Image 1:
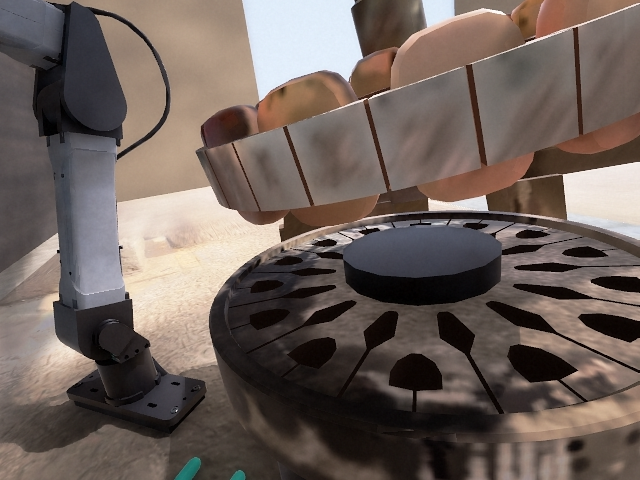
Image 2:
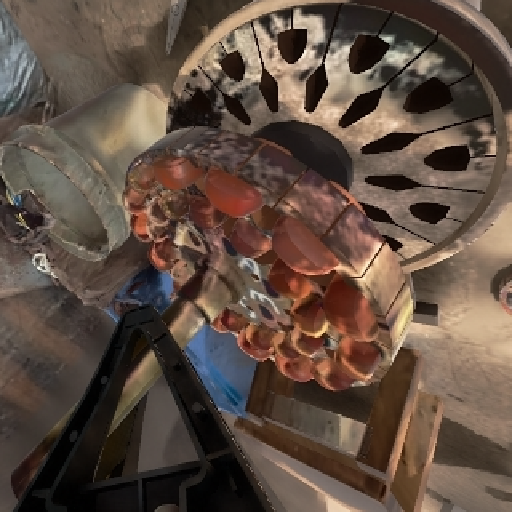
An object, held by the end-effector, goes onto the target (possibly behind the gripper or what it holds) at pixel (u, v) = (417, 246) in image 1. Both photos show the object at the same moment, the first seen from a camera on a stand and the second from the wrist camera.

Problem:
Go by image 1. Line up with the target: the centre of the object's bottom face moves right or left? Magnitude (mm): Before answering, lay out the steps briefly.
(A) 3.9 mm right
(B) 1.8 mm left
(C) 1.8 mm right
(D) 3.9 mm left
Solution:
Leading end at [416, 145], target at [417, 246]
Gap along the axis ≈ 39.4 mm
Pushed straight on, it lands at [422, 255]
Its miss has a component of 5.0 px right
Scale that way ≈ 2.73 px/mm
Offset = 5.0 / 2.73 = 1.8 mm
Answer: B

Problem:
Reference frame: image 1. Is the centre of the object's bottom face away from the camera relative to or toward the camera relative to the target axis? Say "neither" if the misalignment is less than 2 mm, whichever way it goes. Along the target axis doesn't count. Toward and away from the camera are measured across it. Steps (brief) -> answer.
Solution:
Image 1: leading end at [416, 145], target at [417, 246]
Image 2: leading end at [251, 243], target at [284, 181]
Let g be the gap along the axis, d the offset away from image 1's camera, and s the offset to the right in image 1
s ≈ 1.8 mm
In image 1 it looks 33.6 mm out along the axis: 0.94 g + 0.33 d = 33.6
In image 2 it looks 33.3 mm out along the axis: 0.63 g - 0.77 d - 0.01 s = 33.3
Solving: g = 39.6 mm, d = -10.9 mm
Answer: Toward

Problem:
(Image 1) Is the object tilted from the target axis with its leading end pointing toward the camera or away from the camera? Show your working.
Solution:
If it were straight, the object would be seen about 86° from end-on
It's seen about 79° from end-on
Its rear end leans 86 - 79 = 7° toward the camera, so its leading end points away from the camera
Answer: Away
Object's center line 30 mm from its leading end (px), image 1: [395, 48]
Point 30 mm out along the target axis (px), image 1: [412, 169]
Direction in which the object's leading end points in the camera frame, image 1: [0.31, 0.88, 0.36]
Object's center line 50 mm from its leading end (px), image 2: [183, 318]
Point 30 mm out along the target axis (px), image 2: [262, 216]
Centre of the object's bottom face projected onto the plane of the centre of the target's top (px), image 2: [279, 196]
